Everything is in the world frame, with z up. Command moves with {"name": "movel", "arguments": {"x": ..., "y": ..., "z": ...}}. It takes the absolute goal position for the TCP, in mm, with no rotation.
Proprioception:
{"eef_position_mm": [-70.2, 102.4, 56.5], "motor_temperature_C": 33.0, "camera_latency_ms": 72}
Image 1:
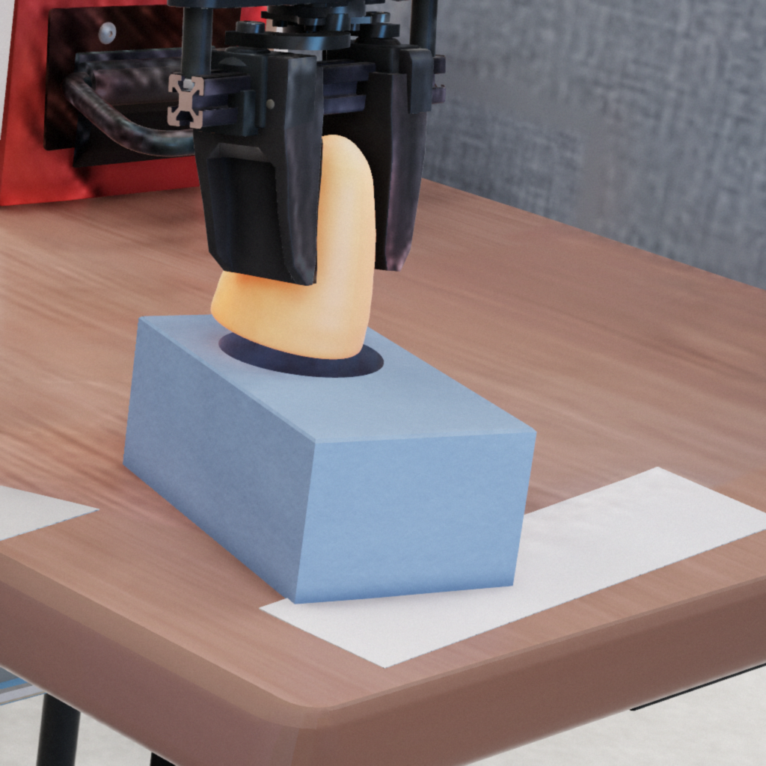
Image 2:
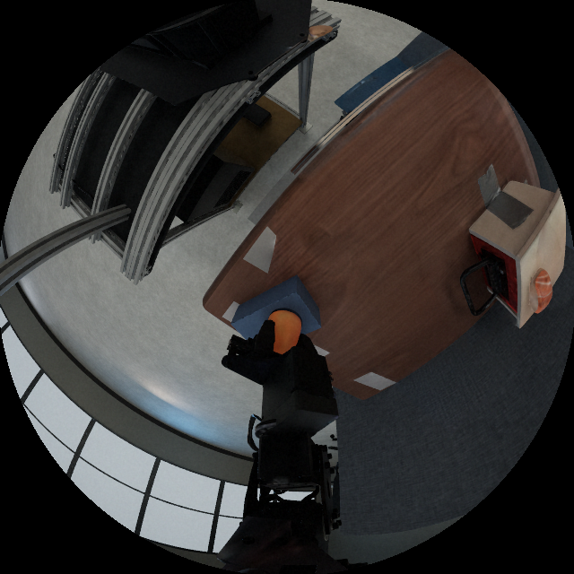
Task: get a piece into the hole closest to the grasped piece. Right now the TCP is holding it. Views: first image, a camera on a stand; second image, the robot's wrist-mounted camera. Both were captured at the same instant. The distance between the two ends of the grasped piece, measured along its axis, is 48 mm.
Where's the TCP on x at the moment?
-70.2 mm

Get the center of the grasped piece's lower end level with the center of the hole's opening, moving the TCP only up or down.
{"name": "movel", "arguments": {"x": -70.2, "y": 102.4, "z": 51.8}}
